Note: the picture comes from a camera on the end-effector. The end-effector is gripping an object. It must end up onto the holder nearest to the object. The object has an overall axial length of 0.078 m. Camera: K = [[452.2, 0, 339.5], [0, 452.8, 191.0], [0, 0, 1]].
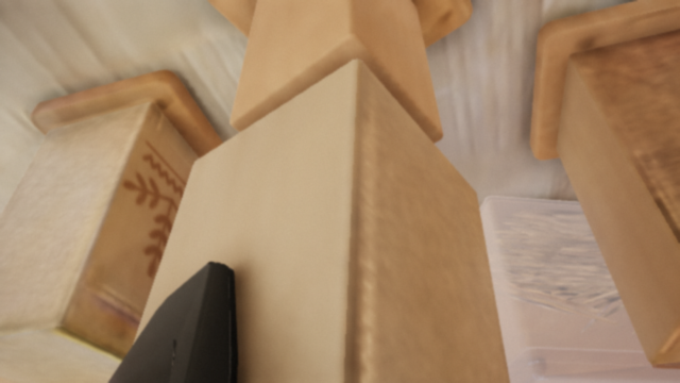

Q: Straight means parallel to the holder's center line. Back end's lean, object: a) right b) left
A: b

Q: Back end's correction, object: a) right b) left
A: a

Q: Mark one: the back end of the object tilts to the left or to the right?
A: left

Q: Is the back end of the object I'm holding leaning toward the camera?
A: No.

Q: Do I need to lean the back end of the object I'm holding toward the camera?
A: Yes.

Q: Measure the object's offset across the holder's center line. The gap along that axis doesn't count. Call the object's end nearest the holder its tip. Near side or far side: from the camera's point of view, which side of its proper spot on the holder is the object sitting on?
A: Far side
